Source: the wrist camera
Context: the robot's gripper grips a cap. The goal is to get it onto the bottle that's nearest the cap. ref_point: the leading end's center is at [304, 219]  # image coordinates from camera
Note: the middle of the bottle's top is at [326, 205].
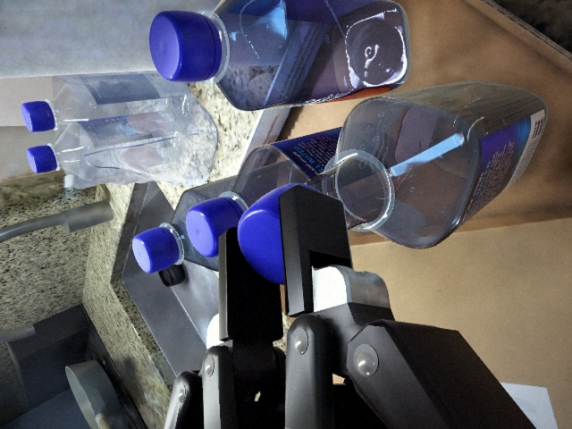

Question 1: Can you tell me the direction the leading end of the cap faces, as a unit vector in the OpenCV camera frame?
[0.53, -0.42, 0.74]
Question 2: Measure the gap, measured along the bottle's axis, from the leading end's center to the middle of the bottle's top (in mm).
7.2
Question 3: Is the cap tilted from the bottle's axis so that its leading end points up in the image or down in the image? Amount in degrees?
10° up
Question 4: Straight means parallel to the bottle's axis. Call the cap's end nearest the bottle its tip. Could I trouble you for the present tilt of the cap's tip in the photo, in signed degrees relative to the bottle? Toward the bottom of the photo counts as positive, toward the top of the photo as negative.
-10°
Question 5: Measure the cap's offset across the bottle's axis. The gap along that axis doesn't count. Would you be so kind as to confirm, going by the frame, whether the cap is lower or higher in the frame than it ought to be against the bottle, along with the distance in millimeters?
Lower, 1.5 mm
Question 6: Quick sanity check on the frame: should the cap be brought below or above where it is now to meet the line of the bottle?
Above
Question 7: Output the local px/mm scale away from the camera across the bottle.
2.1
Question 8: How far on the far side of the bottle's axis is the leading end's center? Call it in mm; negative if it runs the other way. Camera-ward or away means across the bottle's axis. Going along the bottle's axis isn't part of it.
6.1
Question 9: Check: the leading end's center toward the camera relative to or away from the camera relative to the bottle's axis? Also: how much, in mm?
6.1 mm away
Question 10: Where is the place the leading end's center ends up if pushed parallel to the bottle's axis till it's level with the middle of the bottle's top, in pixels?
[317, 213]
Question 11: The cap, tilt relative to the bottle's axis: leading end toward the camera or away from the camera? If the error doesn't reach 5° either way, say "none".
away
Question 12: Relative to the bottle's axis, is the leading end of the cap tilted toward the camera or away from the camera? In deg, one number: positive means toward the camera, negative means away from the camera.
-7
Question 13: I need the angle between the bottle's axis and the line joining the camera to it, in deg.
43
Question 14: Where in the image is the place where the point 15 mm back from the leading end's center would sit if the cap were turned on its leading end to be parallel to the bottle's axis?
[274, 233]
